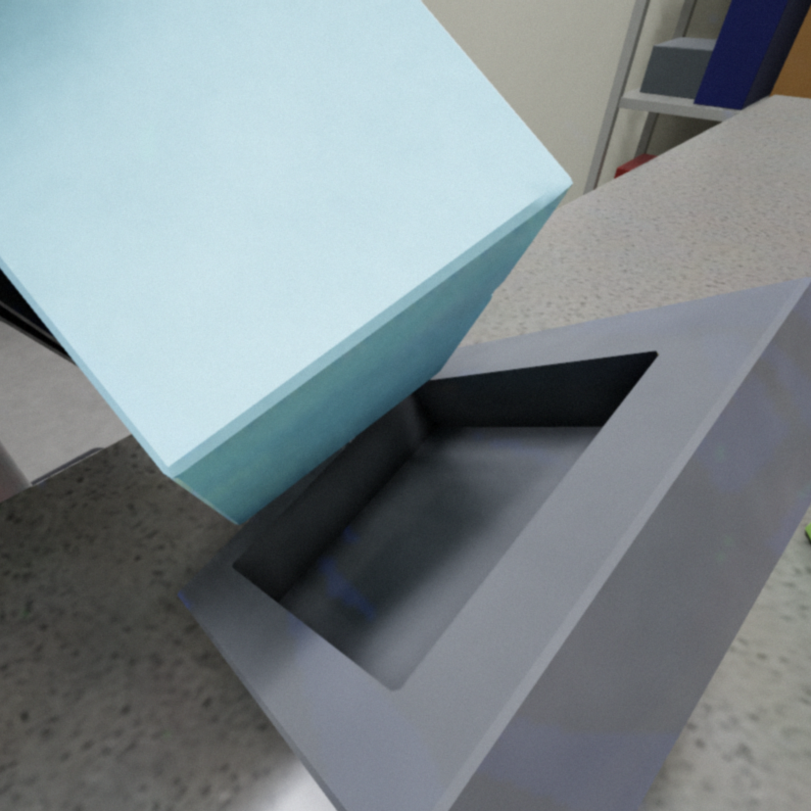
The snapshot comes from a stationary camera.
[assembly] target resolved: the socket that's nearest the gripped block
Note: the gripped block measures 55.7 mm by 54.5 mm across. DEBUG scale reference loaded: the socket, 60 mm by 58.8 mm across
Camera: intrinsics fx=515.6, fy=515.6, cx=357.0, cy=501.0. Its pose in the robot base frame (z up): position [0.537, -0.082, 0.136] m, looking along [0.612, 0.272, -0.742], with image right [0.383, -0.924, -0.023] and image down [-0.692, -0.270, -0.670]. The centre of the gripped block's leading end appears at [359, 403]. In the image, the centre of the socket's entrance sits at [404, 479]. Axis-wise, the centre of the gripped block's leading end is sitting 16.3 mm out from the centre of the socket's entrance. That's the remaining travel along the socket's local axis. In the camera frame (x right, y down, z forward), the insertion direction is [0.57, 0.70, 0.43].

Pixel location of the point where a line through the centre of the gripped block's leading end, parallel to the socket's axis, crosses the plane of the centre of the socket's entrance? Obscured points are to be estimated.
[415, 479]
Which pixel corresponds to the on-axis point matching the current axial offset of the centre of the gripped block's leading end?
[349, 405]
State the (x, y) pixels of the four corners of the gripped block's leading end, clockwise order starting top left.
[167, 480], [580, 178], [441, 370], [238, 528]
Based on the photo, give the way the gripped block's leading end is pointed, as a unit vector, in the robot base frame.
[-0.32, -0.80, -0.51]
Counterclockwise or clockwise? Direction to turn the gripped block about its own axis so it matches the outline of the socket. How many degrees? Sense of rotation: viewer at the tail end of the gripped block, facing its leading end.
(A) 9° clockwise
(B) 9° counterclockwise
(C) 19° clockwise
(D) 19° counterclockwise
B
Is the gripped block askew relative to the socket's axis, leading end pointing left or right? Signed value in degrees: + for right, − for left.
3
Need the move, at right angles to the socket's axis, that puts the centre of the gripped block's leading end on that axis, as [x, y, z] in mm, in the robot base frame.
[0.8, 2.1, -1.6]
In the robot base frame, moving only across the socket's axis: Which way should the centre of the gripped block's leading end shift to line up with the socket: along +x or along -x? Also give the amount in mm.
+x, 0.8 mm
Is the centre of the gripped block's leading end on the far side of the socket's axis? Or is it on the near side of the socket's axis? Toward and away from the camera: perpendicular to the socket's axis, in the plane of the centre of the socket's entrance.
near side
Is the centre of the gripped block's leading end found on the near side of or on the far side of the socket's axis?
near side
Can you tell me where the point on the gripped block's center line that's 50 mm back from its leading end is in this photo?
[160, 158]
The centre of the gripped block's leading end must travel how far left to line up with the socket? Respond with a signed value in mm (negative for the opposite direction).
1.5
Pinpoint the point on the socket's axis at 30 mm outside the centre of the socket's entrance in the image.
[296, 332]
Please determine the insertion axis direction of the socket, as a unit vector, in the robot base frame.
[0.00, -0.60, -0.80]
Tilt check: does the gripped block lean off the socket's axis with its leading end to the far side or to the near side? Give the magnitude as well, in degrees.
near side, 27°
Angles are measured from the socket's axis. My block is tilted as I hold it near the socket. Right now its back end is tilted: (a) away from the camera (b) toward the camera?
a
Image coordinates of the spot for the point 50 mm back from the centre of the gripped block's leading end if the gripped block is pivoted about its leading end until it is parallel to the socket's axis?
[106, 55]
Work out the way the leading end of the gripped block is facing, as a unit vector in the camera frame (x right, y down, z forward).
[0.63, 0.78, -0.03]
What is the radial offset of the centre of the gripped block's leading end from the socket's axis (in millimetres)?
2.8 mm
